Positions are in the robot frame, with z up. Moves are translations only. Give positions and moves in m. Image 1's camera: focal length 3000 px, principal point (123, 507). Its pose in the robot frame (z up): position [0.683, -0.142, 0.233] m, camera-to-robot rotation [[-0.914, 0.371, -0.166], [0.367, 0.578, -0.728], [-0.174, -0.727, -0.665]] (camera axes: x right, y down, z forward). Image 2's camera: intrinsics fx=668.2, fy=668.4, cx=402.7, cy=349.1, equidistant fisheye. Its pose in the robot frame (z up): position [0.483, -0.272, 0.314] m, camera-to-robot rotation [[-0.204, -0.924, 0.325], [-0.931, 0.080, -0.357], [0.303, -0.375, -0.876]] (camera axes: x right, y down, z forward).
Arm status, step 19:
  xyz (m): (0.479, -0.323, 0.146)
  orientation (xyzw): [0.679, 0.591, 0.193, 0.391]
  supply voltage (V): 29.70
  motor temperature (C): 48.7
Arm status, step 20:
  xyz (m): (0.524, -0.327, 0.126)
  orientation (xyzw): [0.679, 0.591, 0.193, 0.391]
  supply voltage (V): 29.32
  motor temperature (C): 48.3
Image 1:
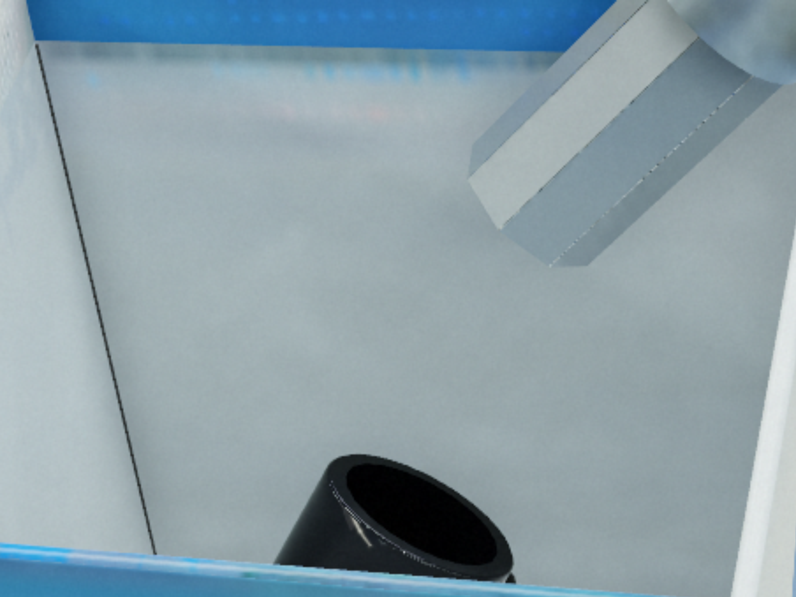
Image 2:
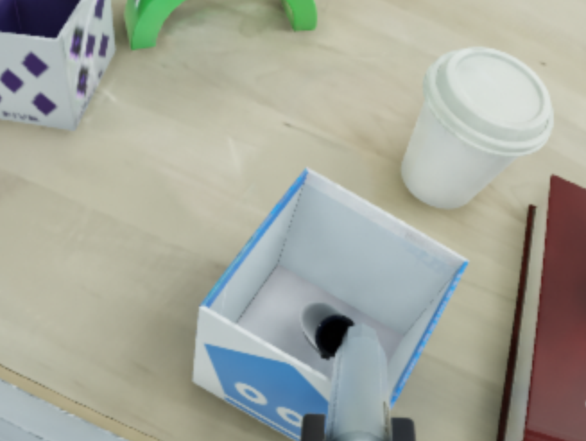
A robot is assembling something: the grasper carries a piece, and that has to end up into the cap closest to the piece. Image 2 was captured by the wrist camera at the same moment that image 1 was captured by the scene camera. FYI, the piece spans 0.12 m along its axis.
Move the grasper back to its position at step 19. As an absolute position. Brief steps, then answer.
Now at (0.524, -0.327, 0.126)
Move by (-0.045, 0.004, 0.020)
x: 0.524 - 0.045 = 0.479
y: -0.327 + 0.004 = -0.323
z: 0.126 + 0.020 = 0.146
=> (0.479, -0.323, 0.146)
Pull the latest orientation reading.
[0.679, 0.591, 0.193, 0.391]
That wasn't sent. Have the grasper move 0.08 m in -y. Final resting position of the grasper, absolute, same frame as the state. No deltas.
(0.524, -0.407, 0.126)
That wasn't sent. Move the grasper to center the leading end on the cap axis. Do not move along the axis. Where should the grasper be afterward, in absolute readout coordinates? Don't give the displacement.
(0.518, -0.326, 0.121)
